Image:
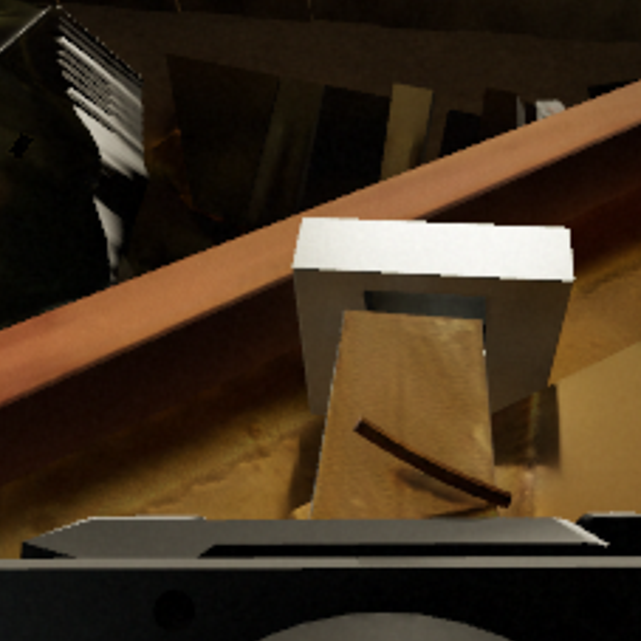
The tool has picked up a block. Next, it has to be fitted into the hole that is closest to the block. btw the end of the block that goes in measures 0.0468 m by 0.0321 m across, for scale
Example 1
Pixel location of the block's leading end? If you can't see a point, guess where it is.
(414, 353)
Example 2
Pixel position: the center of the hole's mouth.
(426, 323)
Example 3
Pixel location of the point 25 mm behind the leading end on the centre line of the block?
(411, 403)
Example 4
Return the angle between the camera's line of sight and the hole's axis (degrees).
48
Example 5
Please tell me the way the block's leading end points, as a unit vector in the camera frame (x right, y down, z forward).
[0.11, -0.59, 0.80]
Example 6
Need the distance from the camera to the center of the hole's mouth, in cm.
30.5 cm
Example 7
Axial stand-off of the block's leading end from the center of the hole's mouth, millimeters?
36.8 mm
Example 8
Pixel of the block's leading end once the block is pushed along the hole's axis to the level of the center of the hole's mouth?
(420, 273)
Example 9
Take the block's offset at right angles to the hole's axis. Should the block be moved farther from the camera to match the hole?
Yes
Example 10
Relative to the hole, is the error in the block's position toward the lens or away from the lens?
Toward the lens
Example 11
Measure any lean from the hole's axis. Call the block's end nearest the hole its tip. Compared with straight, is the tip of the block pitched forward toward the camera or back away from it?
The tip is pitched back away from the camera.
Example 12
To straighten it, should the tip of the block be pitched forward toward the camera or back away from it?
The tip should be pitched forward toward the camera.
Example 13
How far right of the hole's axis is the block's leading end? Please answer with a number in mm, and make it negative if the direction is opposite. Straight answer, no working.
-3.4
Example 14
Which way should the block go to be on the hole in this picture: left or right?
right
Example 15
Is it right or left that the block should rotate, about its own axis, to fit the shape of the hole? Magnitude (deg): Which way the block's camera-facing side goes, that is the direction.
2° left
